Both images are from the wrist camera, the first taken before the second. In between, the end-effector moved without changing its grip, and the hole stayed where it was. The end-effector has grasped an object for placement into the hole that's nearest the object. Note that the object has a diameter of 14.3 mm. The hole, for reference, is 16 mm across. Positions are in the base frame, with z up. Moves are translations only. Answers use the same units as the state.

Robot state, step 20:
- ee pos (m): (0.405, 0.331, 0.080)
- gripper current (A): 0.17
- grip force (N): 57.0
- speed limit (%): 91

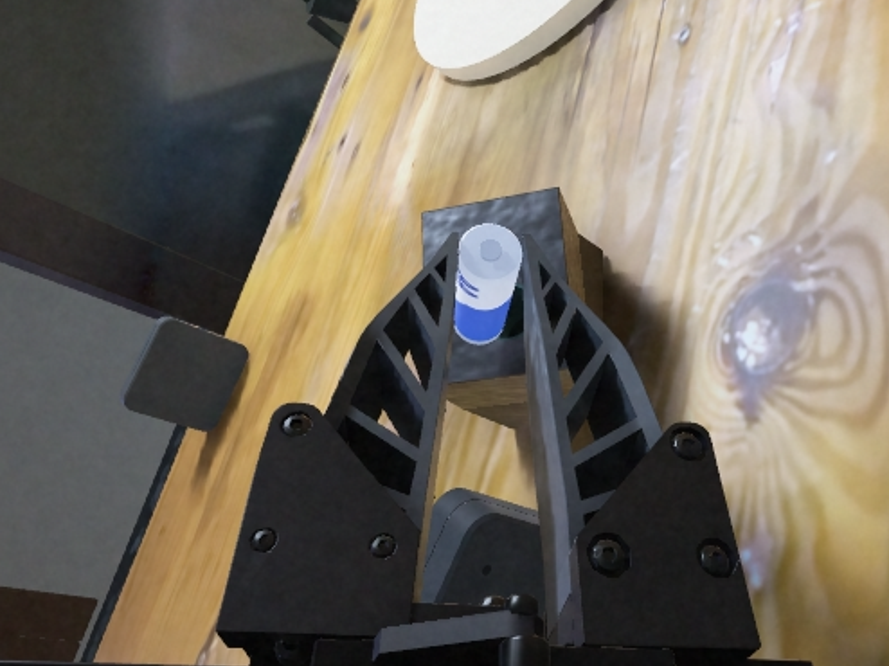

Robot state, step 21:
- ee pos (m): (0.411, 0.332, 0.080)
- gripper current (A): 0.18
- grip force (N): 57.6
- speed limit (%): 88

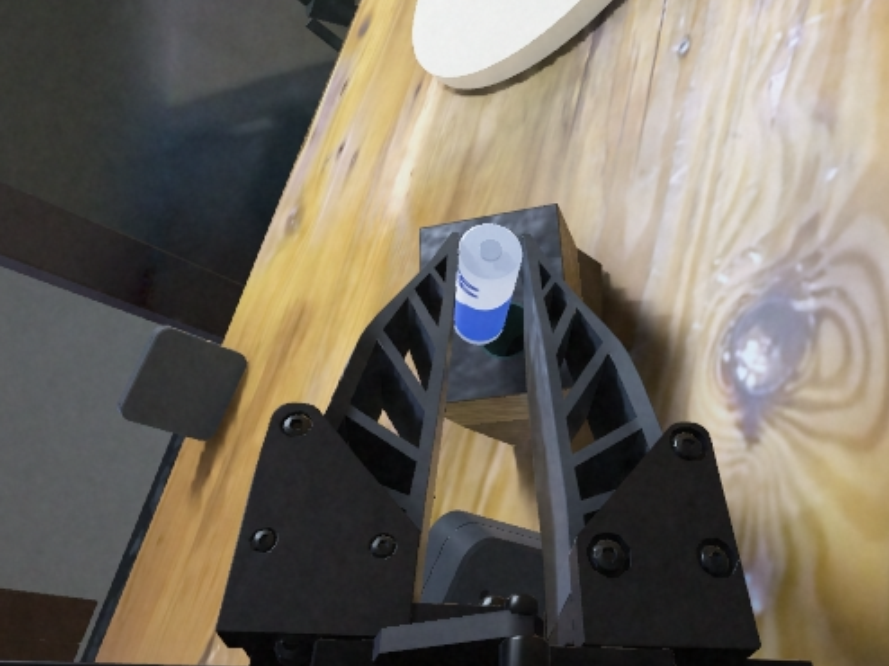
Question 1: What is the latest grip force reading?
57.6 N
